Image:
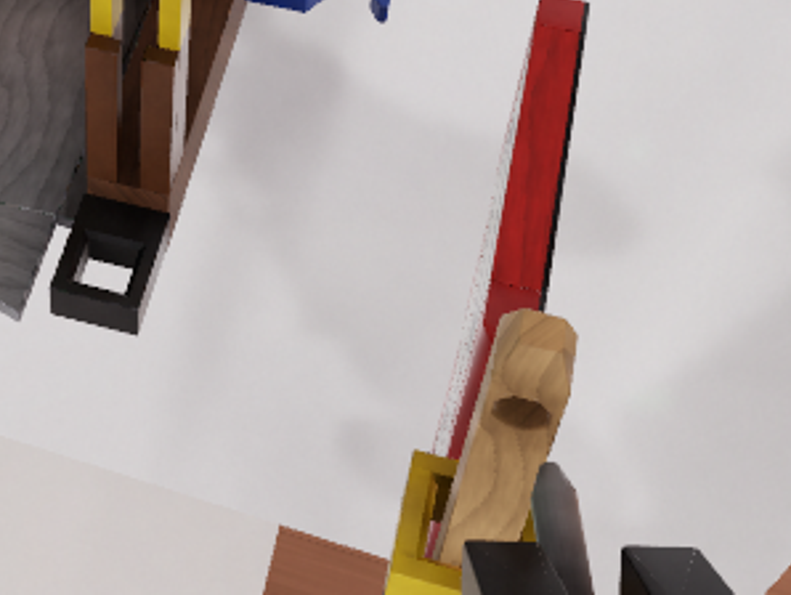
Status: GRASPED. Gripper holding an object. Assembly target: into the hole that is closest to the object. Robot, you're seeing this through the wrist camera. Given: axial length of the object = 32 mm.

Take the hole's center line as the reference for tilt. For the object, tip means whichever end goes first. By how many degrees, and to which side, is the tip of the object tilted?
14.6° to the left

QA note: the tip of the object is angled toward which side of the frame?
Left

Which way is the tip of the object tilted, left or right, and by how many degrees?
Left, 14.6 degrees

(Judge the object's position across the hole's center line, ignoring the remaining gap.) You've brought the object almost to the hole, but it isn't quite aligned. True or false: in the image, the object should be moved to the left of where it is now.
True

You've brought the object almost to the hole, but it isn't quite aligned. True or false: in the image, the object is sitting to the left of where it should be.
False

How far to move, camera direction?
4 mm toward the camera.

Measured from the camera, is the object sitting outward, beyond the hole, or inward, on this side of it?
Outward
